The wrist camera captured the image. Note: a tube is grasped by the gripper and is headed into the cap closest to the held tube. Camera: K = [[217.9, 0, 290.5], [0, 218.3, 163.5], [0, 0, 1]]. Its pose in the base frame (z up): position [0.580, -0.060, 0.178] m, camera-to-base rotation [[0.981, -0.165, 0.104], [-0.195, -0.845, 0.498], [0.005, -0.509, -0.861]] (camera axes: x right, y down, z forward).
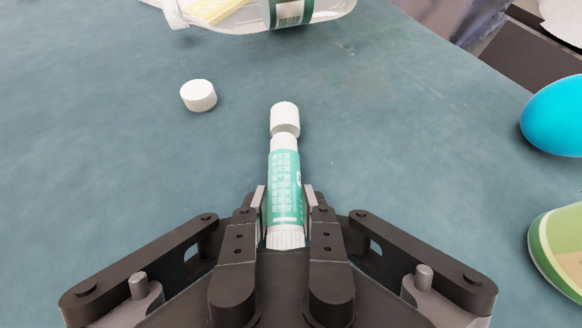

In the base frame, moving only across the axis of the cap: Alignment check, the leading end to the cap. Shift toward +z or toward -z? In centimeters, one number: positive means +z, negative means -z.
-0.20

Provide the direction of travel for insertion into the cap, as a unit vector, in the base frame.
[0.15, 0.99, 0.00]

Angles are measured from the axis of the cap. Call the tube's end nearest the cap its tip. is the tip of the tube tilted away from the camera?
no

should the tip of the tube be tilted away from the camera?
yes

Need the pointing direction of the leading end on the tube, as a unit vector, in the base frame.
[0.16, 0.99, 0.04]
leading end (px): (283, 138)
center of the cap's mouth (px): (285, 133)
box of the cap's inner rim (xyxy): [272, 125, 298, 141]
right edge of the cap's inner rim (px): (298, 133)
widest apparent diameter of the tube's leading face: 23 px
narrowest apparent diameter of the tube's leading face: 13 px
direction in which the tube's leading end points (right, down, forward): [-0.03, -0.88, 0.47]
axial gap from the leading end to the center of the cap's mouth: 0.66 cm
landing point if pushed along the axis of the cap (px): (283, 132)
